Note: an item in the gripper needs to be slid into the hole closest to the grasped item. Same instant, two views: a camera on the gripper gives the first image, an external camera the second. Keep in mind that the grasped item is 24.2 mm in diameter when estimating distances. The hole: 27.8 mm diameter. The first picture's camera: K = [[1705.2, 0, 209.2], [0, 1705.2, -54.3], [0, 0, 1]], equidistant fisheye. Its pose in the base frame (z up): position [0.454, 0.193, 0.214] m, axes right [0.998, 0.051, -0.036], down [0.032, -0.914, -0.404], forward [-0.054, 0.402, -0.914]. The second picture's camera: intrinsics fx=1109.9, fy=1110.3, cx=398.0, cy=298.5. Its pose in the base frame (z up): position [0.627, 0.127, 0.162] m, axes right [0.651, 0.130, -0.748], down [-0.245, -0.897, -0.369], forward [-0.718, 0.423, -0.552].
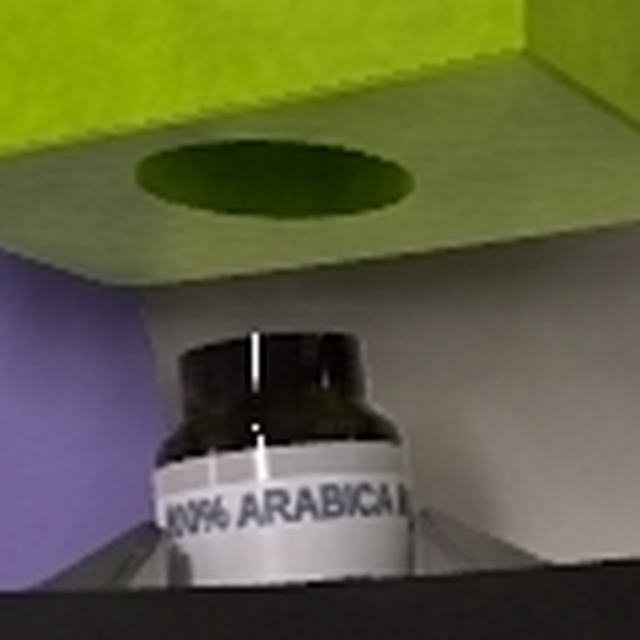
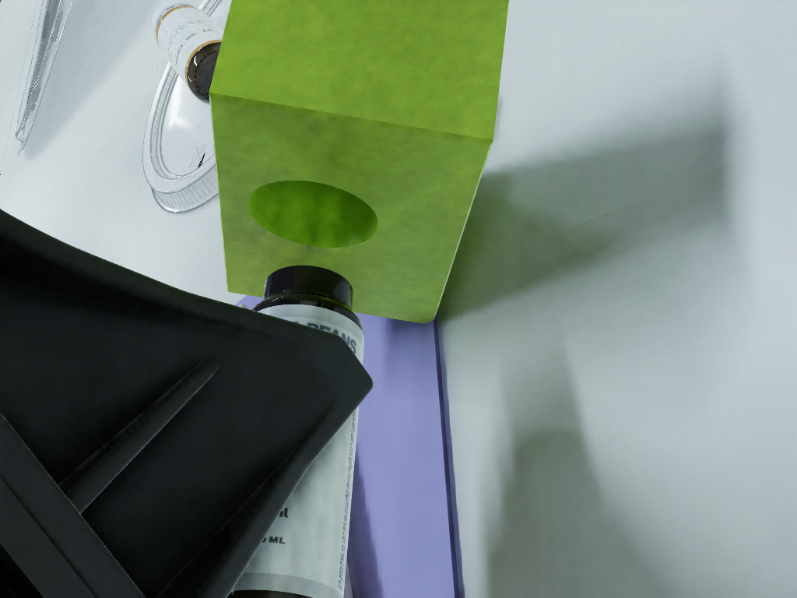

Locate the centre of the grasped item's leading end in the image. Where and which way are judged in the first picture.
(269, 353)

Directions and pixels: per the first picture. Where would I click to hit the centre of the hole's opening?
(273, 182)

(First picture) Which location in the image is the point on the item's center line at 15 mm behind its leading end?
(284, 506)

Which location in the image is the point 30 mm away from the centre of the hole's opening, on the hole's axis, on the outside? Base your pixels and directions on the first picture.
(260, 487)

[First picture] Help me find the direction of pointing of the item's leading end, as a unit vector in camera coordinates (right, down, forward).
[-0.08, -0.90, 0.42]

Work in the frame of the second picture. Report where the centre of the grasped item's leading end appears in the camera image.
(309, 289)

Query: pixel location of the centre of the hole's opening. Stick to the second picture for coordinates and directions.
(312, 215)

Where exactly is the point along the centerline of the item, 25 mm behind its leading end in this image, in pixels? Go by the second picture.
(296, 399)

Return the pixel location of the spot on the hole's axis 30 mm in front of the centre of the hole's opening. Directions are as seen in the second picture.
(288, 346)

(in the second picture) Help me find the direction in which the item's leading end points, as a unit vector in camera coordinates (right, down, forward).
[0.05, -0.85, 0.53]

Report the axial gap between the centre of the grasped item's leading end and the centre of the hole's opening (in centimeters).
1.66

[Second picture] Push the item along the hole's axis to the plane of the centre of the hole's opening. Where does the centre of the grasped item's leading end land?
(322, 219)

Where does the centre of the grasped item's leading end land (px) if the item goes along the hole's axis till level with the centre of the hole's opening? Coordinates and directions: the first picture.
(276, 188)

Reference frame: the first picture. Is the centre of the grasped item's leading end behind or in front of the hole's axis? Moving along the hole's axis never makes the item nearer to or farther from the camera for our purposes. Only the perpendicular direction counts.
Behind

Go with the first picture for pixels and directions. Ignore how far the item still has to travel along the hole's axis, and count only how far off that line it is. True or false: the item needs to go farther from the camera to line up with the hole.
False

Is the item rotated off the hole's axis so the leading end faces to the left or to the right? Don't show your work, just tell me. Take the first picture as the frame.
Left

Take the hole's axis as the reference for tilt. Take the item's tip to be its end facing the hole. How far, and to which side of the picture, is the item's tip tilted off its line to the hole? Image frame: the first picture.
7.7° to the left

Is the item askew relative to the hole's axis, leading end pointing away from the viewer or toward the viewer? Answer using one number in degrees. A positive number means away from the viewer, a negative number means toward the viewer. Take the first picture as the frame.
1.1

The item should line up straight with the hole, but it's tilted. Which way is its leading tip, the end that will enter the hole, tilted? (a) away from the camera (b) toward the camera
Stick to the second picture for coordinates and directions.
a

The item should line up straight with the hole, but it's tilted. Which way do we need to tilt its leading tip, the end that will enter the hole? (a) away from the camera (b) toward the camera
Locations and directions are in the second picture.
b

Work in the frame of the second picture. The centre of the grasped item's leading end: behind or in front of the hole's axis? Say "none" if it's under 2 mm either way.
none

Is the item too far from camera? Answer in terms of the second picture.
Yes
